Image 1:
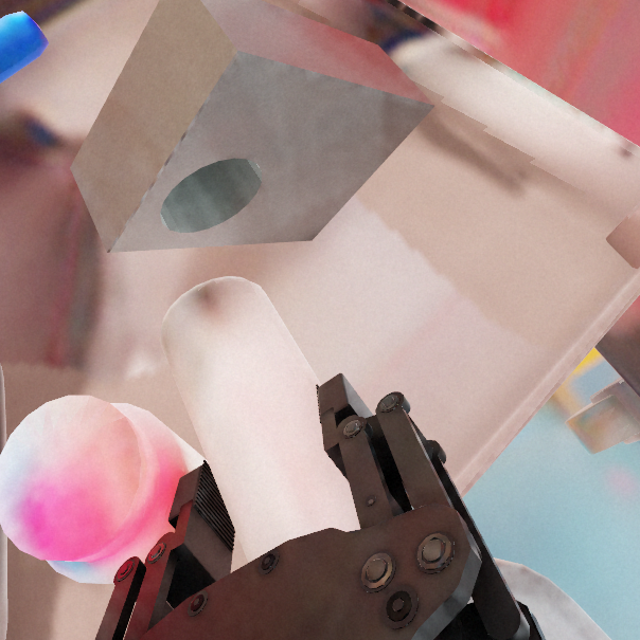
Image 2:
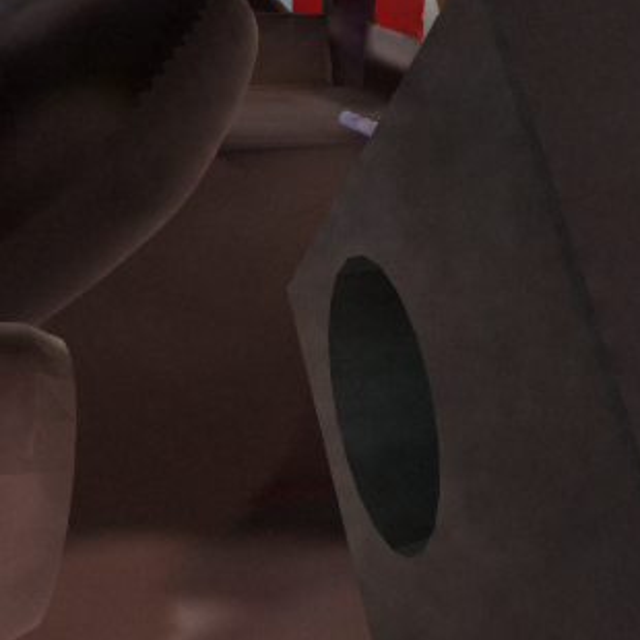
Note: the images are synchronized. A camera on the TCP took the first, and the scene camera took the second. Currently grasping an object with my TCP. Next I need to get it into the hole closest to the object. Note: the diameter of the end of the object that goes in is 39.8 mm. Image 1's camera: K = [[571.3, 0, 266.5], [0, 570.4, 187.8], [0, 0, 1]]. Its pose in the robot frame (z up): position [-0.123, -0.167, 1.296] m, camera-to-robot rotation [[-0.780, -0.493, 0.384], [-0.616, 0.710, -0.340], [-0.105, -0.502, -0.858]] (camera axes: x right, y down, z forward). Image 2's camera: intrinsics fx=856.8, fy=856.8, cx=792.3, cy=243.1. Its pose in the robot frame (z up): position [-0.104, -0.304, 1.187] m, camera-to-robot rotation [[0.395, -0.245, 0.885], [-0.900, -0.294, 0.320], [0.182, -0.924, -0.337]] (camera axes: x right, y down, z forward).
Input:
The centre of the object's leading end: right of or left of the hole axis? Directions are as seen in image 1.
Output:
Left

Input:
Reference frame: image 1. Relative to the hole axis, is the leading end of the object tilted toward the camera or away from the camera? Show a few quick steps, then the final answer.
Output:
If it were straight, the object would be seen about 69° from end-on
It's seen about 55° from end-on
Its tail end leans 69 - 55 = 14° toward the camera, so its leading end points away from the camera
So: Away

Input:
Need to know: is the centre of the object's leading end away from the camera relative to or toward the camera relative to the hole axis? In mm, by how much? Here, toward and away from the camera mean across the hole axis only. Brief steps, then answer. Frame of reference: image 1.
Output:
Image 1: leading end at (211, 312), hole at (213, 197)
Image 2: leading end at (42, 479), hole at (377, 405)
Let g be the gap along the axis, d the offset away from image 1's camera, and s the offset to the right in image 1
s ≈ -20.2 mm
In image 1 it looks 34.5 mm out along the axis: 0.86 g + 0.52 d + 0.03 s = 34.5
In image 2 it looks -0.3 mm across the axis (down is positive): 0.85 d + 0.53 s = -0.3
Solving: g = 33.4 mm, d = 12.2 mm
So: Away, 12.2 mm
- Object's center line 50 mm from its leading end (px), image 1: (275, 440)
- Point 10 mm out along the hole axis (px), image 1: (225, 218)
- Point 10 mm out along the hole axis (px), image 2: (294, 424)
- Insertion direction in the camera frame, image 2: [0.71, -0.11, 0.69]
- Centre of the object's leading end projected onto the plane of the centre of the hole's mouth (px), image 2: (329, 414)
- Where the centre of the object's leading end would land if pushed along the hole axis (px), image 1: (172, 238)

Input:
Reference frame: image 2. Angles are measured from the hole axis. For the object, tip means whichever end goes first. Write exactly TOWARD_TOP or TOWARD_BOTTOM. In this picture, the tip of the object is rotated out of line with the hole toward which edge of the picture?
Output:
TOWARD_BOTTOM
